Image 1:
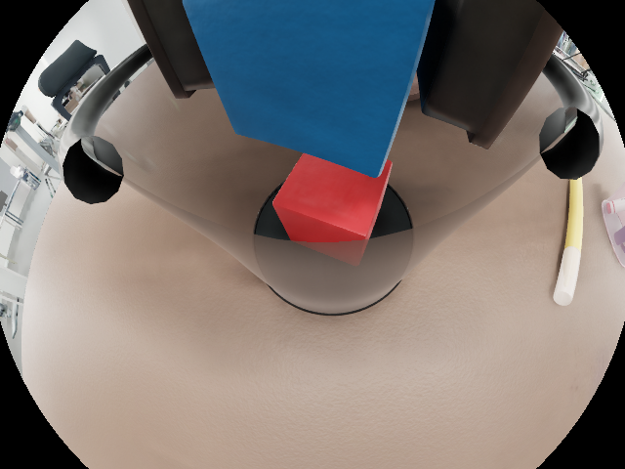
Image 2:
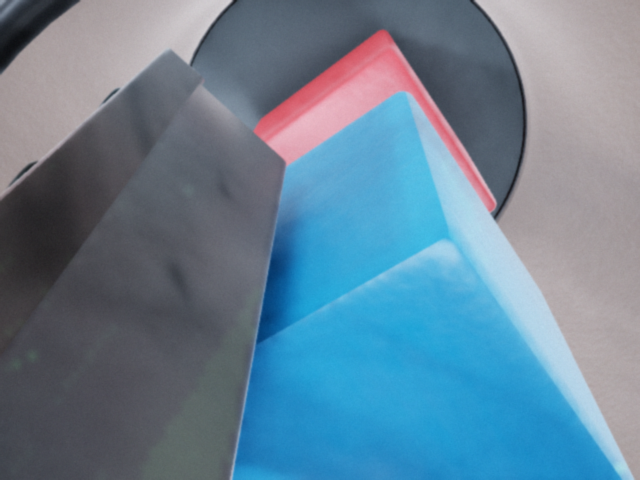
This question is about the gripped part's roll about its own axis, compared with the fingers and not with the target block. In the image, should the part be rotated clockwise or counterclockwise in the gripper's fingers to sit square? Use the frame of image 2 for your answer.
counterclockwise

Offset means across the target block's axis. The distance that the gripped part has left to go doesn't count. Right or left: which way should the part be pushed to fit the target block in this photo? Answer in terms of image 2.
It should be pushed to the right.

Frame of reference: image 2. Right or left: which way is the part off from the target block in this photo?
It's off to the left.

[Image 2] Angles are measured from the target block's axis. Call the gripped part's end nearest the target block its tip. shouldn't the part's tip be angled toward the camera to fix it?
no

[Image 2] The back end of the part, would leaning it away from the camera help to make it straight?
No
